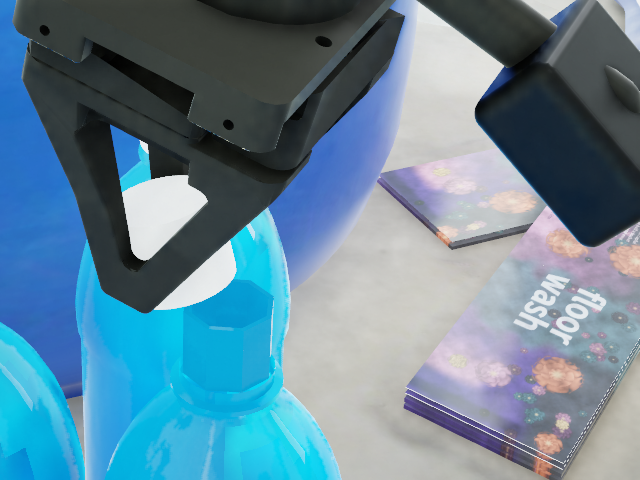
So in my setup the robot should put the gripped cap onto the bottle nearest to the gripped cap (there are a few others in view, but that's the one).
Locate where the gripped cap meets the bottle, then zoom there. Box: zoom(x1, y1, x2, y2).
zoom(0, 90, 320, 410)
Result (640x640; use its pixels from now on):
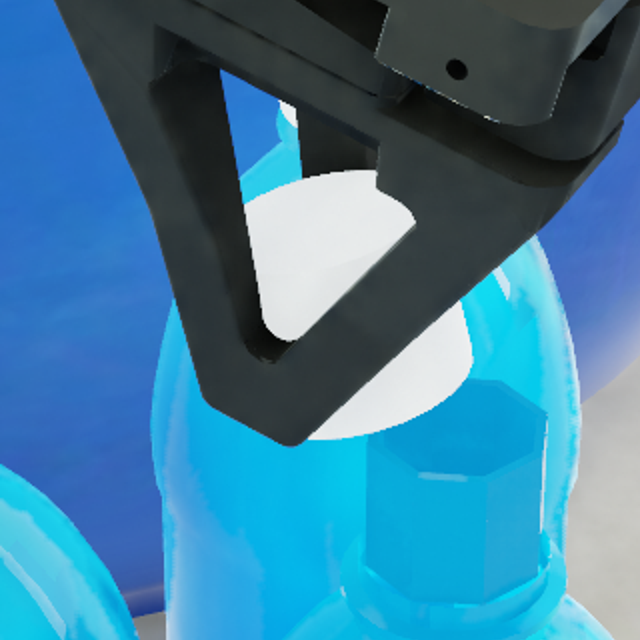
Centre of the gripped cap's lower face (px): (360, 378)
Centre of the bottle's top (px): (458, 428)
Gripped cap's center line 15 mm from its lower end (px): (335, 281)
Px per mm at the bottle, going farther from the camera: 4.4
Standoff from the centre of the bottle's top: 7 mm
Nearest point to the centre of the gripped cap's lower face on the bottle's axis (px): (459, 387)
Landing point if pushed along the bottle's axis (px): (360, 419)

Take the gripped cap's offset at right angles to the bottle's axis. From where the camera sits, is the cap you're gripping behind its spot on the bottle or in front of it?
Behind

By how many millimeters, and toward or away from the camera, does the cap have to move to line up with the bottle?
2 mm toward the camera.

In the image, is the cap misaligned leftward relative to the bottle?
Yes

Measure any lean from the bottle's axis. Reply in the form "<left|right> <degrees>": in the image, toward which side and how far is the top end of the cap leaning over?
left 14

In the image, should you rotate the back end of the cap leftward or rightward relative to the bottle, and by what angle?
Rightward, 14°

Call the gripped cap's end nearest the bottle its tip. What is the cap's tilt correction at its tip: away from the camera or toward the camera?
The tip needs 6° away from the camera.

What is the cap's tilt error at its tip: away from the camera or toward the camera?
The tip is off by 6° toward the camera.
